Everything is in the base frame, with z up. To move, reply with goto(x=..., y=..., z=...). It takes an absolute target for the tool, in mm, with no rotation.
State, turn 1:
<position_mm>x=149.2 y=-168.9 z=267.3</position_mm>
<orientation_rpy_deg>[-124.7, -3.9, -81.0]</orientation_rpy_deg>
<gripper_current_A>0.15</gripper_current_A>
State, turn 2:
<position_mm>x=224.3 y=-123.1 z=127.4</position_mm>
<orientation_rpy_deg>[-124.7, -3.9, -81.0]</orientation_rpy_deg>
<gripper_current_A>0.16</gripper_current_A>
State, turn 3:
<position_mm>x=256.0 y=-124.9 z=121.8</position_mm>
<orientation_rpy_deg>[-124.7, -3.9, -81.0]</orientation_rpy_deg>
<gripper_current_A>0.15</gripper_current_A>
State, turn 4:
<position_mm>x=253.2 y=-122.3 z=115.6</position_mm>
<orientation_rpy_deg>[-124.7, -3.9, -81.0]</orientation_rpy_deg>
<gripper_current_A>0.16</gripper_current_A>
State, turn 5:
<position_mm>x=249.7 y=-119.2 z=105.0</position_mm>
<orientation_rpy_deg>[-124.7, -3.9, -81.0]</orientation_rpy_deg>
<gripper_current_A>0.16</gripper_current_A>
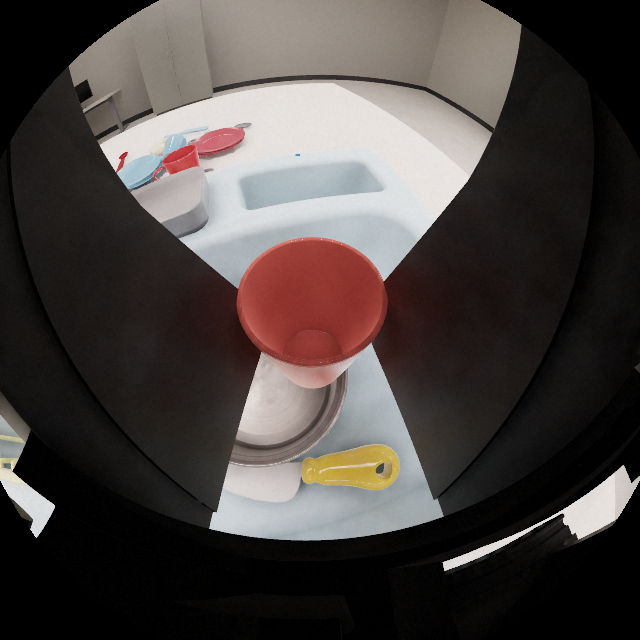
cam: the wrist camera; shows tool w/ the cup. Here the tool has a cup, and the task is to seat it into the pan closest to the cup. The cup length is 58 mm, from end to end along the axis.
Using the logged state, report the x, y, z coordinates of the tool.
x=249.7 y=-119.2 z=105.0
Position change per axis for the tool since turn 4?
x=-3.5 y=3.1 z=-10.6
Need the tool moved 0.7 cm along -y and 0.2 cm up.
goto(x=249.7, y=-126.2, z=107.0)
